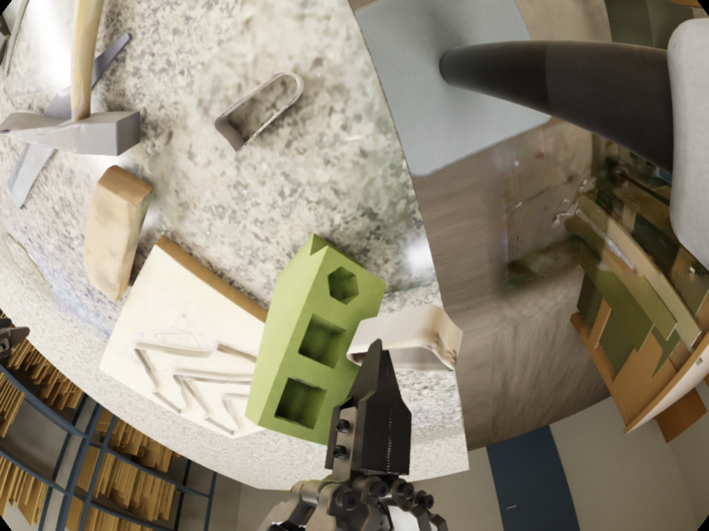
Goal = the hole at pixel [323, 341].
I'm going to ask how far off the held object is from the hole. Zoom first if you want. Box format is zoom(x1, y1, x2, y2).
zoom(270, 240, 520, 490)
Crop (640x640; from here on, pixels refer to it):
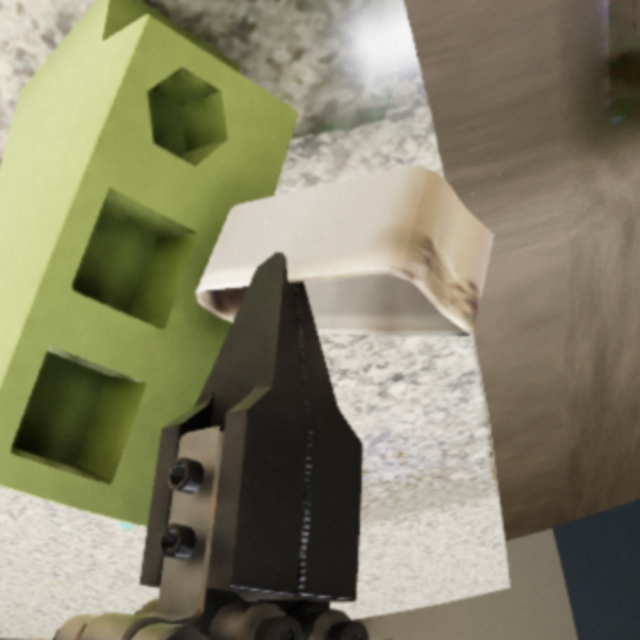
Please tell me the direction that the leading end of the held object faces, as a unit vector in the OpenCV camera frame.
[-0.66, 0.23, 0.72]
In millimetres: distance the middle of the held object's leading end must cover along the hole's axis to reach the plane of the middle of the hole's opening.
9.1 mm
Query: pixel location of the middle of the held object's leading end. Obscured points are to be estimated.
(223, 269)
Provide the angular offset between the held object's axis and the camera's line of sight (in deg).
42
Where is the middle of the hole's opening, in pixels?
(137, 259)
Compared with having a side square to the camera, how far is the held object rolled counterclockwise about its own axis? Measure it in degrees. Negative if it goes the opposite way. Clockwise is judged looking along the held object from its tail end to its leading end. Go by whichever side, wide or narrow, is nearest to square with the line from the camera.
-32
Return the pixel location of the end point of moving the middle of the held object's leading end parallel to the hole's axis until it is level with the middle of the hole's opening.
(199, 271)
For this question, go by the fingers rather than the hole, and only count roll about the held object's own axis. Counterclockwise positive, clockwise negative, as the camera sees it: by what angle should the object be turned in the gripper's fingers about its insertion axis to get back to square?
7°
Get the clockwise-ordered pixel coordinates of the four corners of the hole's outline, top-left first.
(109, 186), (197, 232), (164, 330), (70, 289)
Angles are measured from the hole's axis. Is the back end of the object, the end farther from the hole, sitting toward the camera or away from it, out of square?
Away from it
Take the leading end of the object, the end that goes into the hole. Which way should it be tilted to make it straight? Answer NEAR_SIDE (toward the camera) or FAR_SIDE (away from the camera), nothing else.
FAR_SIDE
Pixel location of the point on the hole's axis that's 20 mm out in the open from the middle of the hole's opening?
(187, 255)
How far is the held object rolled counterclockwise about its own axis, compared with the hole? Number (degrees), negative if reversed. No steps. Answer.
-7
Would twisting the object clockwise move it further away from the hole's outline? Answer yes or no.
Yes
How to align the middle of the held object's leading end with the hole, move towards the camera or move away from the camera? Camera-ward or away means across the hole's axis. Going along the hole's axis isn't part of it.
Towards
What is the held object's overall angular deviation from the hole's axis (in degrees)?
7
